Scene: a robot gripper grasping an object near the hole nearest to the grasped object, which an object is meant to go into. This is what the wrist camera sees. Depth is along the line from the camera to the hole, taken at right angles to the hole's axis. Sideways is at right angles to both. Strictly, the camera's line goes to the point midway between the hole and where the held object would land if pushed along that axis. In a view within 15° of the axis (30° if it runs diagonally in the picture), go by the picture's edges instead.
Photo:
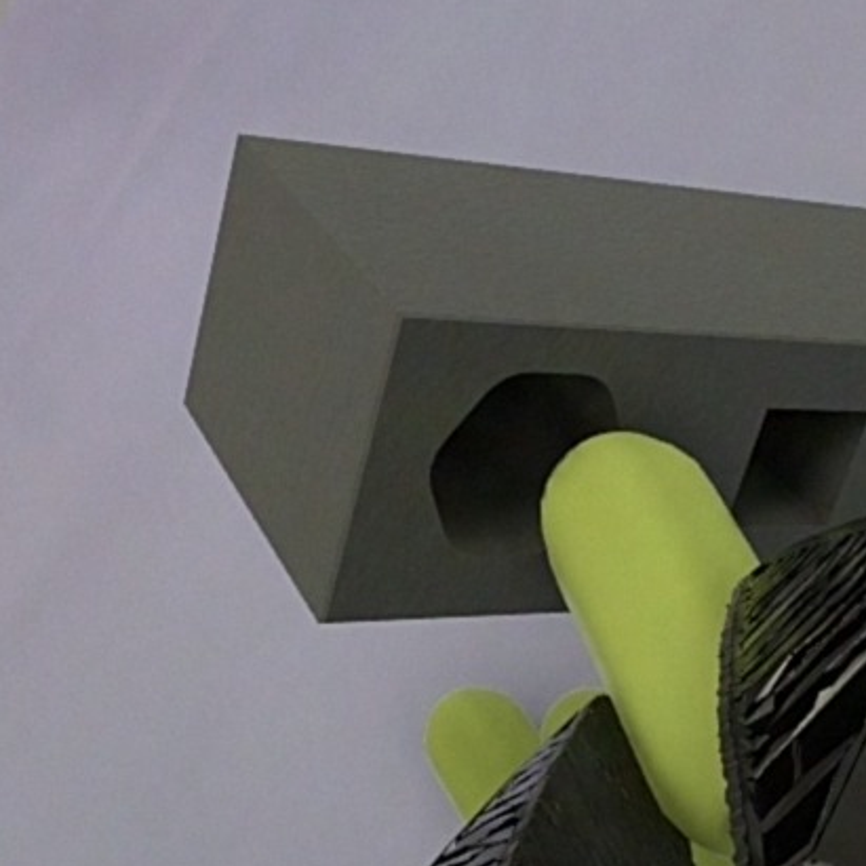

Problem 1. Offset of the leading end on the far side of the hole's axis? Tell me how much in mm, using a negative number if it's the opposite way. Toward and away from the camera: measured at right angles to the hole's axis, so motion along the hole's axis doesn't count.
6.4
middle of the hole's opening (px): x=529, y=466
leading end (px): x=604, y=477
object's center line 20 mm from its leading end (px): x=663, y=589
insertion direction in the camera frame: [-0.45, -0.48, 0.75]
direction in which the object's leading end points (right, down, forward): [-0.29, -0.58, 0.76]
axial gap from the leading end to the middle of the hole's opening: 3.1 mm
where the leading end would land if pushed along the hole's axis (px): x=591, y=463
